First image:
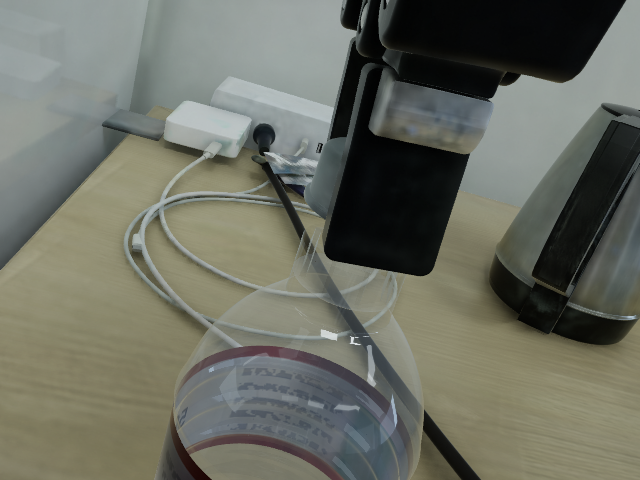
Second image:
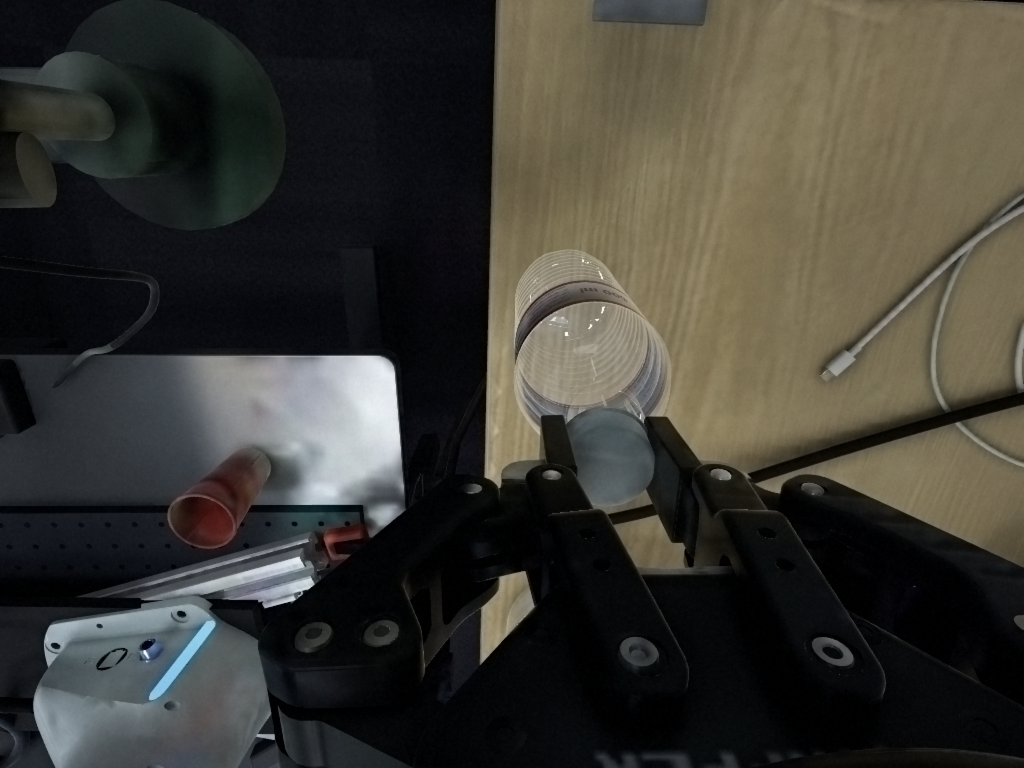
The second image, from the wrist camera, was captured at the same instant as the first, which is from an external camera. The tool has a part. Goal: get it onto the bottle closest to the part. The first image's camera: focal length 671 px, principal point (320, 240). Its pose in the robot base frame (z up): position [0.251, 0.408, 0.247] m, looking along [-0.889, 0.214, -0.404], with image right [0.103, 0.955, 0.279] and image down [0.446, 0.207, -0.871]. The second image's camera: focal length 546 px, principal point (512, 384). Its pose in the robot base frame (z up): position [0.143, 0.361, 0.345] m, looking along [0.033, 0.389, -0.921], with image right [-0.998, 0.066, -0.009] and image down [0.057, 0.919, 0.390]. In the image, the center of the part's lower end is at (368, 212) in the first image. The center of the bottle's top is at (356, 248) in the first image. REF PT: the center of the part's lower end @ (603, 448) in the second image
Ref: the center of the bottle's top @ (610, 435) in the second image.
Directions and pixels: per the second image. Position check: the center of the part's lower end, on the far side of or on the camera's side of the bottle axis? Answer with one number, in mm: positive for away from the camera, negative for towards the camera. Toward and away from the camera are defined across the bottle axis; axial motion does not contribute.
-2.2
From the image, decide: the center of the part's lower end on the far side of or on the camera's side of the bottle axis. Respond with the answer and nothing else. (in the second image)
Camera's side
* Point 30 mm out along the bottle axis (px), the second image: (627, 486)
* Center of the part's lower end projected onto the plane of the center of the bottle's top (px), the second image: (598, 432)
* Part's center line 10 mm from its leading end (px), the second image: (608, 465)
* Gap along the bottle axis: 10.5 mm
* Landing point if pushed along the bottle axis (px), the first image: (354, 255)
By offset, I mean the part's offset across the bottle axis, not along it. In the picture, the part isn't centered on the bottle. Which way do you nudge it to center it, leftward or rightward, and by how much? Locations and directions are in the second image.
Rightward, 3.4 mm
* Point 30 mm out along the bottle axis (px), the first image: (399, 123)
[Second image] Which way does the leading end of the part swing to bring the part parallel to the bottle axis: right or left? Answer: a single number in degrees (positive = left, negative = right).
-1
